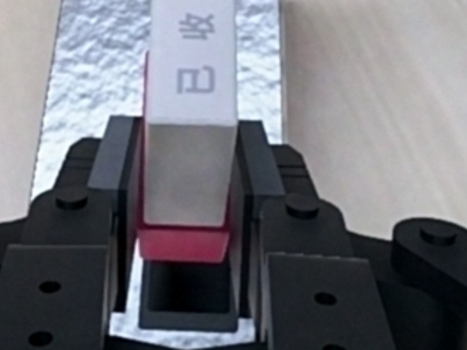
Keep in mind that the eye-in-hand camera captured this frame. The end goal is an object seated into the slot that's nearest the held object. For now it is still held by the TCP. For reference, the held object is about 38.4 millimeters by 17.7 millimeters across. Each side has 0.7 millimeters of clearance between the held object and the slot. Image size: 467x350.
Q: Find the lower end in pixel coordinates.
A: [182, 173]
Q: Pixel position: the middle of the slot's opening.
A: [191, 226]
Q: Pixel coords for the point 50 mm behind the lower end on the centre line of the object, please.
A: [190, 69]
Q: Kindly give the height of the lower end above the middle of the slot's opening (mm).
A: 21.7 mm
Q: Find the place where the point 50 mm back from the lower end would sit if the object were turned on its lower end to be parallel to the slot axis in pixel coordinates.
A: [141, 64]
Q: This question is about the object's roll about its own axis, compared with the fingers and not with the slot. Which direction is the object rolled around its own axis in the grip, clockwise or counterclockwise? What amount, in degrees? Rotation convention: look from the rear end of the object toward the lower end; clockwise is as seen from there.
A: 0°
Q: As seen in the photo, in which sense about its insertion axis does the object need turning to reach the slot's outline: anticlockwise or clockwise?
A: clockwise
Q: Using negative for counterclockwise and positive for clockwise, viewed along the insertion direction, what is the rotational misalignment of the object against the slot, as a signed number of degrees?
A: -2°
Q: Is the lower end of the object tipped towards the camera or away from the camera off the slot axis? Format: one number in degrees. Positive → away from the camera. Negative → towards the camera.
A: 5
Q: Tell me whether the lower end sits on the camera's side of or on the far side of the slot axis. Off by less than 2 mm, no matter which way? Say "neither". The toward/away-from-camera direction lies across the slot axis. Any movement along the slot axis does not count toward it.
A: Far side
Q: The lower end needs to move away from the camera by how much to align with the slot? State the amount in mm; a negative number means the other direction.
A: -4.4
